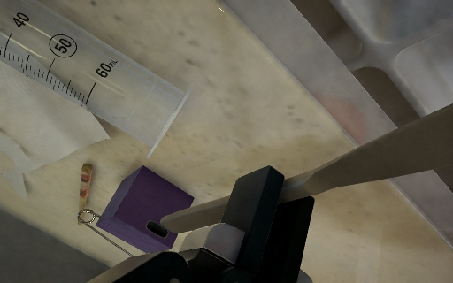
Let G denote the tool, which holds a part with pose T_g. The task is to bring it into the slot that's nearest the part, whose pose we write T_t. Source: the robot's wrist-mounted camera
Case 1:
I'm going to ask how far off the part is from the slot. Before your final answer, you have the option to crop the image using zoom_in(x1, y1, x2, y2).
zoom_in(120, 160, 230, 270)
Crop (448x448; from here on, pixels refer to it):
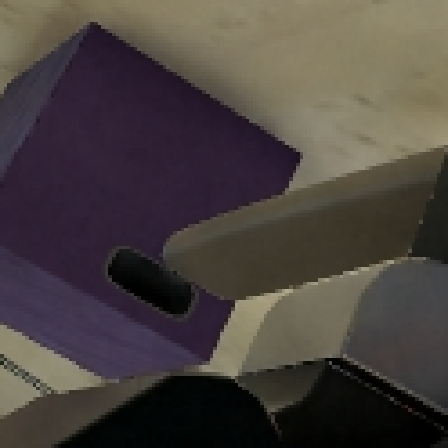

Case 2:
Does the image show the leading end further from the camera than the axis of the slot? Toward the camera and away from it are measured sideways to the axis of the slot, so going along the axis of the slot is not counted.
No

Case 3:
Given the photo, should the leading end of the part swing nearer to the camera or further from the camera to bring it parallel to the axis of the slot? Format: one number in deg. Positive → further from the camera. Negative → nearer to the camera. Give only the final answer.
0

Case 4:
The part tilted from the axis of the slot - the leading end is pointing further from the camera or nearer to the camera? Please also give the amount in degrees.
0°
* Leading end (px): (197, 269)
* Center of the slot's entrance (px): (151, 282)
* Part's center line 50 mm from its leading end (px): (368, 217)
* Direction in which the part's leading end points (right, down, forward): [-0.54, 0.32, 0.78]
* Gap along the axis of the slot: 3.1 cm
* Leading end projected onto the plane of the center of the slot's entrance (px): (121, 292)
